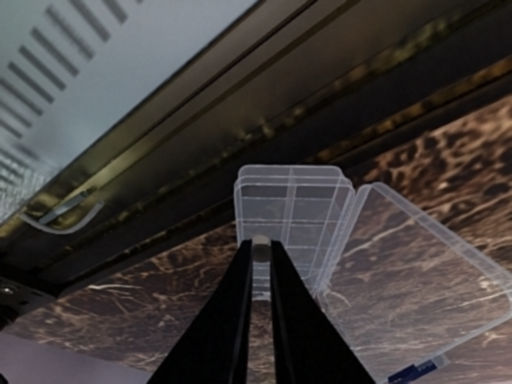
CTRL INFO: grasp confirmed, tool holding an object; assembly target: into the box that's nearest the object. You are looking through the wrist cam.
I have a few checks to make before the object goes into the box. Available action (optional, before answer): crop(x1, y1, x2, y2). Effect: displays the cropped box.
crop(230, 170, 330, 270)
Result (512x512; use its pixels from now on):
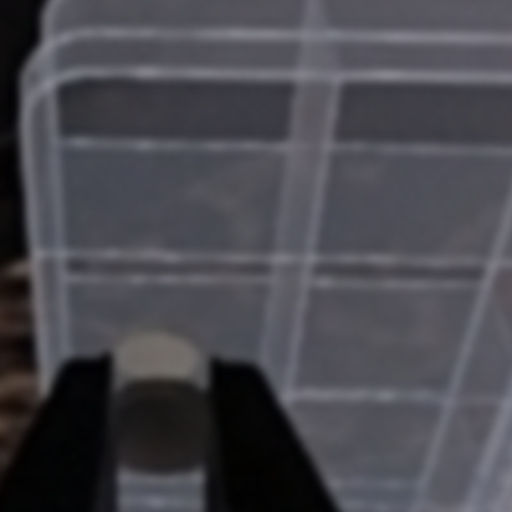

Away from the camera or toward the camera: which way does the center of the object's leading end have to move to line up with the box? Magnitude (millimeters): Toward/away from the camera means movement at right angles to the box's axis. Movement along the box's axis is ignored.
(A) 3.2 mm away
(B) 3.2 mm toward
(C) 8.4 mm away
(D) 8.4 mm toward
C

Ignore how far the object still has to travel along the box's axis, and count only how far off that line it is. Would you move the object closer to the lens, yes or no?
No

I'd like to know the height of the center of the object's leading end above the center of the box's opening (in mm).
17.3 mm

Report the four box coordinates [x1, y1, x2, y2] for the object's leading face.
[102, 366, 220, 445]

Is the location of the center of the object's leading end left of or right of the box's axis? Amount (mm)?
Left, 0.8 mm

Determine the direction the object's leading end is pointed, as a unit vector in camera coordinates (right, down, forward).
[0.04, -0.55, 0.83]

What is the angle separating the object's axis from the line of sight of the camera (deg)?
50°

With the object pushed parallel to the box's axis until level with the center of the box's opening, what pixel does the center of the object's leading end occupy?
[161, 280]

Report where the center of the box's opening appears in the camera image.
[168, 329]

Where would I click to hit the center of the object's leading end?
[161, 407]
